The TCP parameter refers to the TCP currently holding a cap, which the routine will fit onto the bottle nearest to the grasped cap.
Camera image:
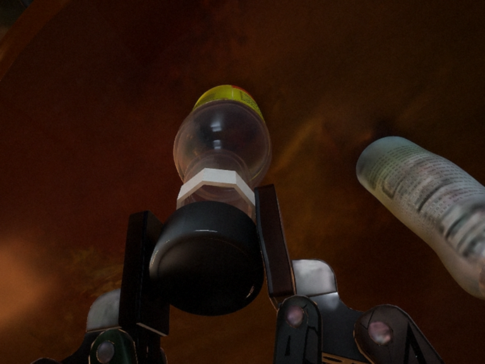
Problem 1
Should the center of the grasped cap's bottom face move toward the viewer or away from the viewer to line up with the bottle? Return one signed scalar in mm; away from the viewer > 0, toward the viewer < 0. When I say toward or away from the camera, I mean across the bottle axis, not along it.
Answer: -7

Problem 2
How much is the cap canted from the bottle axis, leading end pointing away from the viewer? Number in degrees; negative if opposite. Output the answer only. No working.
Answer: -8

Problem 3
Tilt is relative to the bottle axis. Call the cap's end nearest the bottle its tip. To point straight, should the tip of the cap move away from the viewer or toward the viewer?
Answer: away

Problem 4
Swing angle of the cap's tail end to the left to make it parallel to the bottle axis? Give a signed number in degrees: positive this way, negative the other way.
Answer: -1

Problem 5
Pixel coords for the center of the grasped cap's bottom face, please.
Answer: (210, 242)

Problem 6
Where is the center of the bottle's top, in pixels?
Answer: (215, 218)

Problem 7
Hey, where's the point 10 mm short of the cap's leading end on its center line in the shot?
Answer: (208, 261)

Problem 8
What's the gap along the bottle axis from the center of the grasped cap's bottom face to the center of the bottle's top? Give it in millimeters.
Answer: 5 mm

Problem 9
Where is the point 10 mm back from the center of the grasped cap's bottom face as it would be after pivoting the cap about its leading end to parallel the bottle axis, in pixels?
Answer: (209, 257)

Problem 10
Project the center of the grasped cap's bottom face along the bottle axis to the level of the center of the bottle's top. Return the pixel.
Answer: (211, 235)
